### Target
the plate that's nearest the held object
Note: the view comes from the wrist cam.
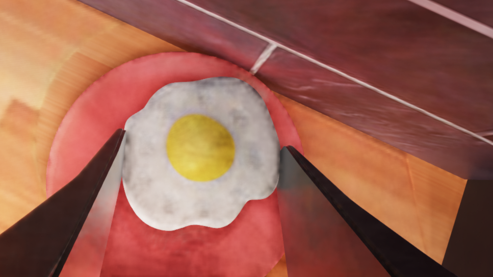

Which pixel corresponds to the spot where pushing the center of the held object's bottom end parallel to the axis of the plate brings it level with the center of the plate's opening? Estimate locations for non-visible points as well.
(198, 151)
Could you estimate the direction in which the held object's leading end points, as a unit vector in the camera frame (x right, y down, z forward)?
[-0.11, 0.26, 0.96]
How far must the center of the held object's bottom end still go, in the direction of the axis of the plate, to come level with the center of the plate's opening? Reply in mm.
Can't tell exactly when looking along the axis: about 0 to 12 mm. A look from the side would settle it.
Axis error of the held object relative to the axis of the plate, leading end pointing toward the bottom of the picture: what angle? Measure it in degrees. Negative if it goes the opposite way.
+5
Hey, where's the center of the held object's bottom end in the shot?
(199, 150)
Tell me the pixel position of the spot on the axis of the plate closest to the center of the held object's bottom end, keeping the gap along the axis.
(182, 176)
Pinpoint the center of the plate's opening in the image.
(182, 176)
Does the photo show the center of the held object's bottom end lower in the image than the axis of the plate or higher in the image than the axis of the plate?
higher
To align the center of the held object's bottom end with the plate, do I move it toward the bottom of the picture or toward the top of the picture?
down
